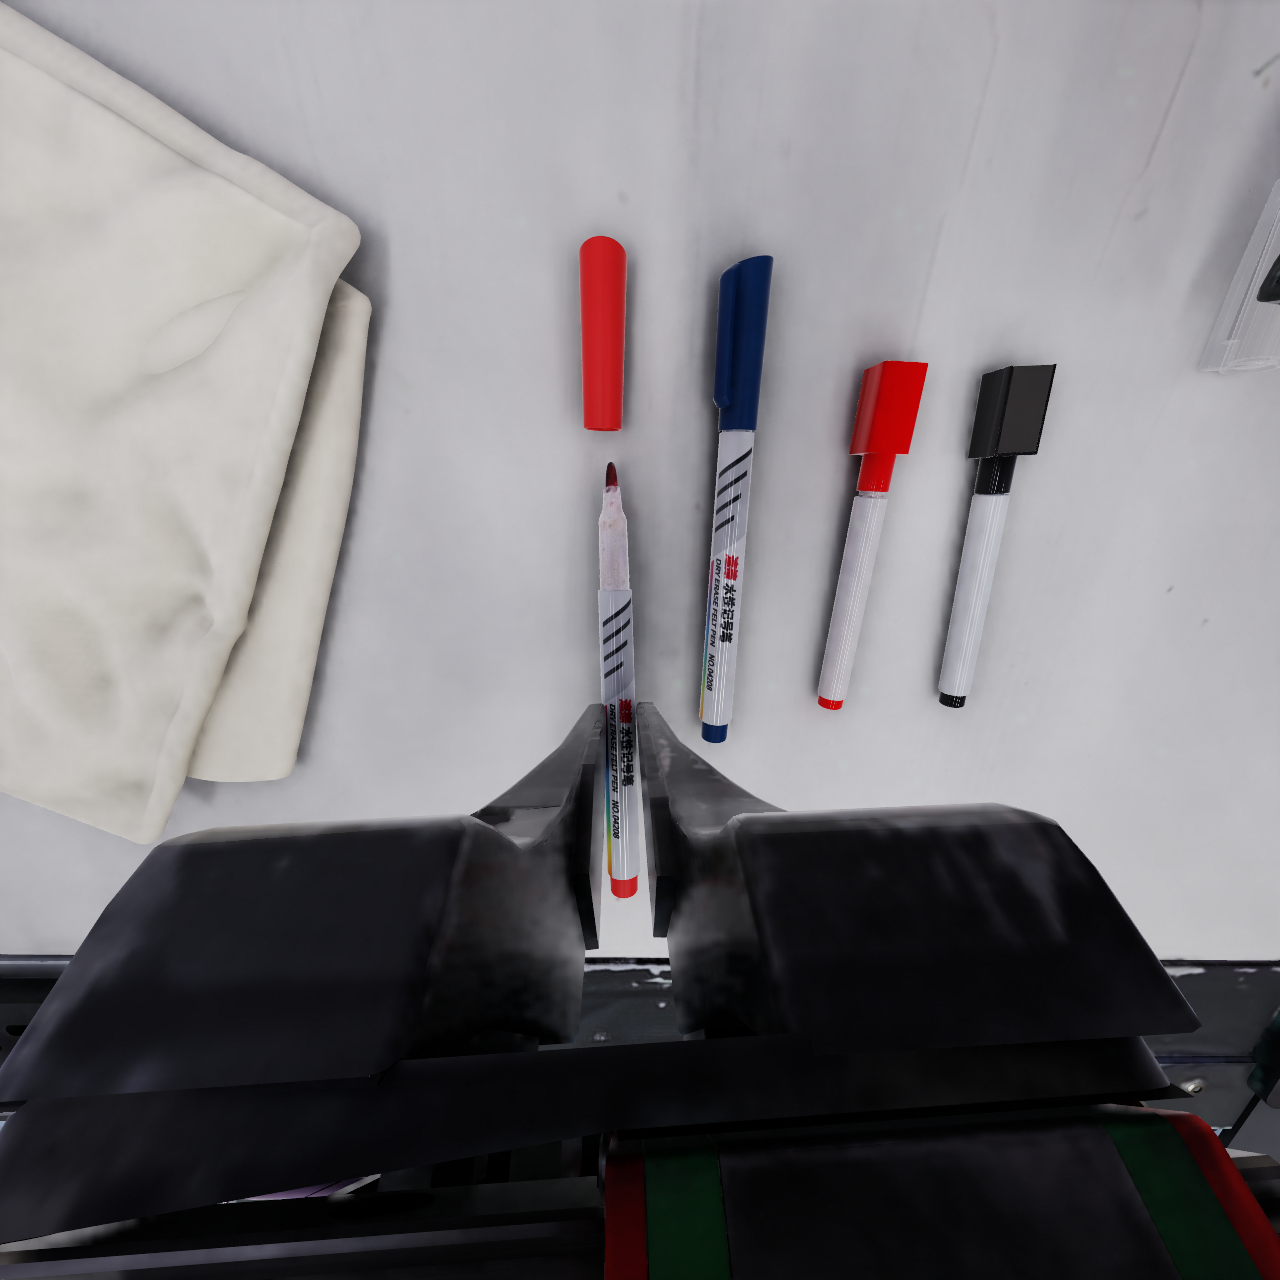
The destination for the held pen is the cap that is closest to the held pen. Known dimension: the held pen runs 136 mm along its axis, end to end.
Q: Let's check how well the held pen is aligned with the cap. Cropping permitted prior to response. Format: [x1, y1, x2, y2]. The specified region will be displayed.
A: [530, 410, 690, 570]
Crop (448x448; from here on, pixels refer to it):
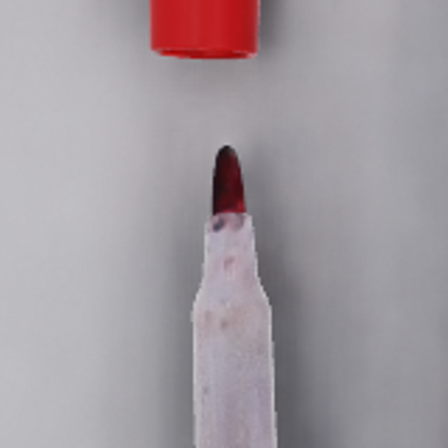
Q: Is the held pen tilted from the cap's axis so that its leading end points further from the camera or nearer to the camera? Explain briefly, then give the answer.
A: If it were straight, the held pen would be seen about 88° from end-on
It's seen about 78° from end-on
Its rear end leans 88 - 78 = 10° nearer to the camera, so its leading end points further from the camera
So: further
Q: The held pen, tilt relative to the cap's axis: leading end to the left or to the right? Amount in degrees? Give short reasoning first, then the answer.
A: Leading end at x=226, y=146
20 mm back along its center line: x=232, y=347
If it were straight, that would be at x=225, y=346
The difference has a component of 7.3 px to the right
At about 9.47 px/mm, that's 7.3 / 9.47 = 0.8 mm
Its rear end leans asin(0.8 / 20) = 2° that way, so its leading end points to the left
So: 2 degrees left
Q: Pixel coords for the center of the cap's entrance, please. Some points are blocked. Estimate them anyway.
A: x=203, y=54
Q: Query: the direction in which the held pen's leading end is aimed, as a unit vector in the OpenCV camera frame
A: [-0.02, -0.99, -0.17]
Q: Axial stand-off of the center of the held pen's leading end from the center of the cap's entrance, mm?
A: 8.7 mm
